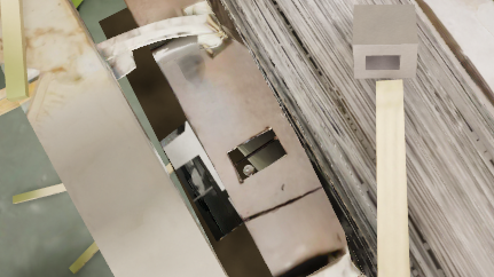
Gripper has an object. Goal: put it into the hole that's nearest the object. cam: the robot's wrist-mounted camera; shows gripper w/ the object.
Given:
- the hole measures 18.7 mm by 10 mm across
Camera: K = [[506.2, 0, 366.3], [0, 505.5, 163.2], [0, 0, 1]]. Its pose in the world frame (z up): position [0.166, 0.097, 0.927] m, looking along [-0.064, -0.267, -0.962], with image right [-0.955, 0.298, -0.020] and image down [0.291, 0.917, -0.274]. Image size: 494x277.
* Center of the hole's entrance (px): (382, 62)
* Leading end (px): (389, 83)
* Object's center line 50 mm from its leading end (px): (390, 166)
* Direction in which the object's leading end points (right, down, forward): [0.00, -0.90, 0.43]
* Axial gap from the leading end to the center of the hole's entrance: 2.9 mm
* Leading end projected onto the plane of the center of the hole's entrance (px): (389, 79)

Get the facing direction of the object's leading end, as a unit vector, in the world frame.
[-0.30, -0.94, -0.16]

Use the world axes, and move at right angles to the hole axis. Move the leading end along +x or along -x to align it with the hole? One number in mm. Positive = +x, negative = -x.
2.2

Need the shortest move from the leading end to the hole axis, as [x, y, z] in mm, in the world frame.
[2.2, -5.4, 11.2]

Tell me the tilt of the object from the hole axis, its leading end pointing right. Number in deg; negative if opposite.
1

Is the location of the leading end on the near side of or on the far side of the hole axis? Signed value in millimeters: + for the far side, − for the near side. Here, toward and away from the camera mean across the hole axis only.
12.2

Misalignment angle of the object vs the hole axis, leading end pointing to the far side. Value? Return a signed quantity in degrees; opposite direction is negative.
-12

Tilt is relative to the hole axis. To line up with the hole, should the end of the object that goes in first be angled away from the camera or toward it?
away
